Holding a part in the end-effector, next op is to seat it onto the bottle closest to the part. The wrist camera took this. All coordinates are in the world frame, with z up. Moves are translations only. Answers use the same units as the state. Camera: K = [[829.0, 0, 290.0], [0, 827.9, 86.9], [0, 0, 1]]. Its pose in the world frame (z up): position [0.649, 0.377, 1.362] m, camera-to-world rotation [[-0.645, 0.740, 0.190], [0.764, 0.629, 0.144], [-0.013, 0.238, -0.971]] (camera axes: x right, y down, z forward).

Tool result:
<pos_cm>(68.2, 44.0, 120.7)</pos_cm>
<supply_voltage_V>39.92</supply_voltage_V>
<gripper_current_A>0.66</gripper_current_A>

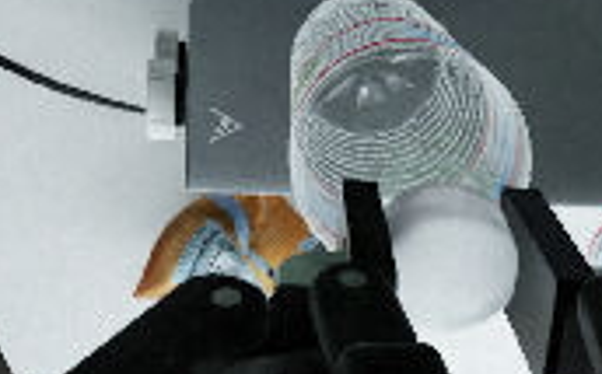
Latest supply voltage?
39.92 V
